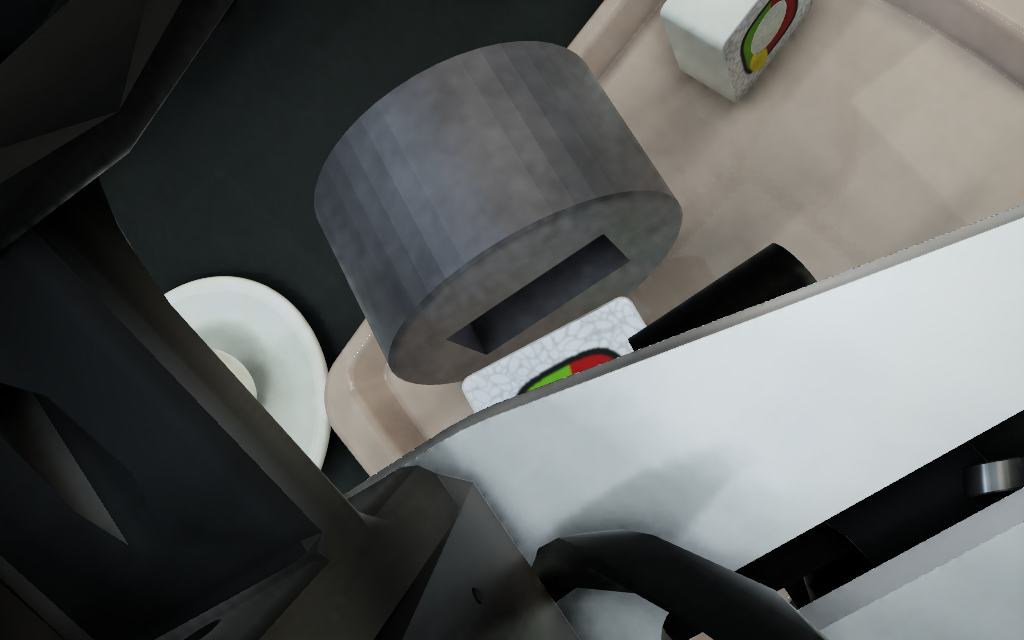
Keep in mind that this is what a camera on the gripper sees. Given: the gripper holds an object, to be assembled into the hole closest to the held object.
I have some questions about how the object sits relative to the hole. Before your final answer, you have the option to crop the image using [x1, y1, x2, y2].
[370, 60, 760, 450]
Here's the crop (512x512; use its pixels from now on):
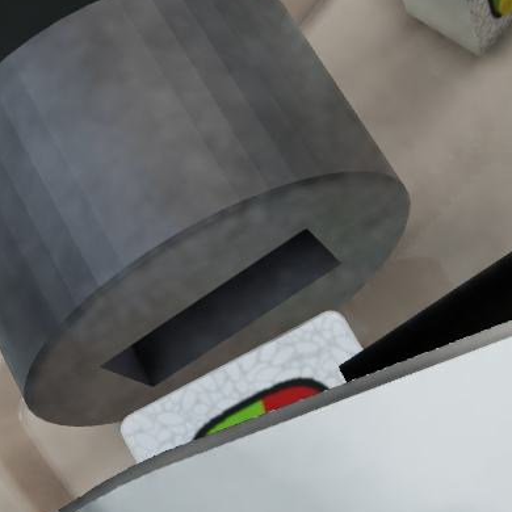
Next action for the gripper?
Turn the object 15.7° anticlockwise, as seen from its tail end. Move the object 4 mm to the right. Then push it straight in.
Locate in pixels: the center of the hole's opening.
(224, 313)
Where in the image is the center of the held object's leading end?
(231, 381)
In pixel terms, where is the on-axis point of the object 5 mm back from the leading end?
(246, 408)
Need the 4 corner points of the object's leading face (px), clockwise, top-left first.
(115, 420), (334, 303), (334, 346), (137, 452)
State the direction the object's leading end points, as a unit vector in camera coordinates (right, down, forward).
[-0.46, -0.83, 0.32]
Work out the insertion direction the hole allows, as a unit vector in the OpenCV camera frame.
[-0.46, -0.82, 0.34]
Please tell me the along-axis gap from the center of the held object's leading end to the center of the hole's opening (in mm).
10
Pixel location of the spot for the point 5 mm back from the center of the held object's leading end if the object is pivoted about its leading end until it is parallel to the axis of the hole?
(246, 408)
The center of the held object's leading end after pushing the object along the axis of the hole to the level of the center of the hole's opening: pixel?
(200, 327)
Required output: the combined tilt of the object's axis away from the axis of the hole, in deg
0.7
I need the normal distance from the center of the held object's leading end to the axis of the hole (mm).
4
